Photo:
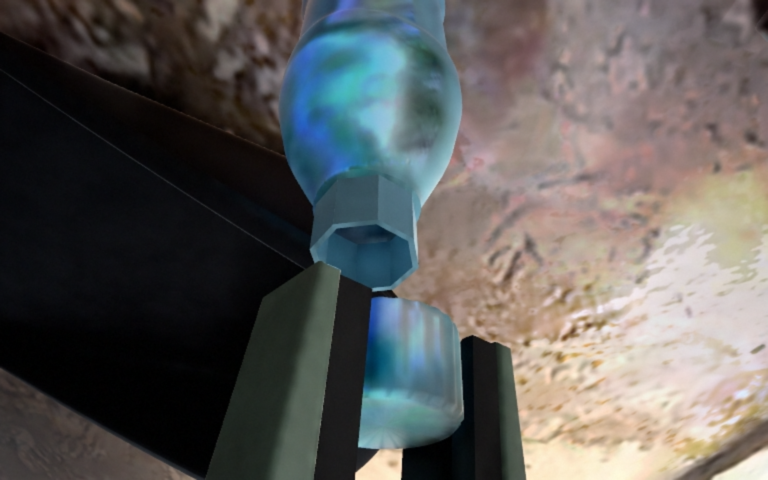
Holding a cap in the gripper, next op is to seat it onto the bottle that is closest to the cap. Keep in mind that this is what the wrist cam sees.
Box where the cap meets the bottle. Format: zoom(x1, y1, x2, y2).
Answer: zoom(210, 110, 580, 480)
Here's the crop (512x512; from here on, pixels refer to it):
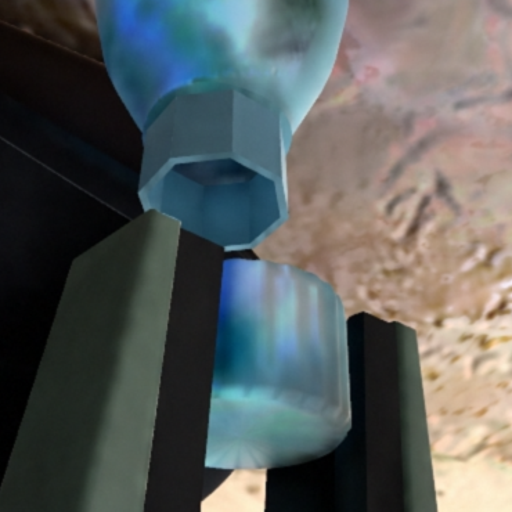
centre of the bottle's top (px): (214, 205)
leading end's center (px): (242, 311)
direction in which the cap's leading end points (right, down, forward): [0.02, -0.79, 0.61]
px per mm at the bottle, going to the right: 5.8
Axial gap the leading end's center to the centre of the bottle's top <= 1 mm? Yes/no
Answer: no
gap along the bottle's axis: 21 mm
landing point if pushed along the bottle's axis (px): (242, 211)
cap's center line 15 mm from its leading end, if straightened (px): (241, 398)
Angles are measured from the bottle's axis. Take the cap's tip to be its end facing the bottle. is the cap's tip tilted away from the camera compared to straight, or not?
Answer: no
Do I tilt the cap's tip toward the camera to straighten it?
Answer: No.
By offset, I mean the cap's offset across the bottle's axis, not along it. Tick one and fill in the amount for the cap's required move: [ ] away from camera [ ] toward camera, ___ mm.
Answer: Toward camera, 1 mm
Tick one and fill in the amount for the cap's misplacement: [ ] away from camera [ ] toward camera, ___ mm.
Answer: Away from camera, 1 mm
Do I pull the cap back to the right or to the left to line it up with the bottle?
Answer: left
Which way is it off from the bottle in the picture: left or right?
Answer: Right
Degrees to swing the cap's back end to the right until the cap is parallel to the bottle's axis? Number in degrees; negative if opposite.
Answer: 0.5
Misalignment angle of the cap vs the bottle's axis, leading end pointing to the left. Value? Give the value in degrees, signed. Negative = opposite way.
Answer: -0.5
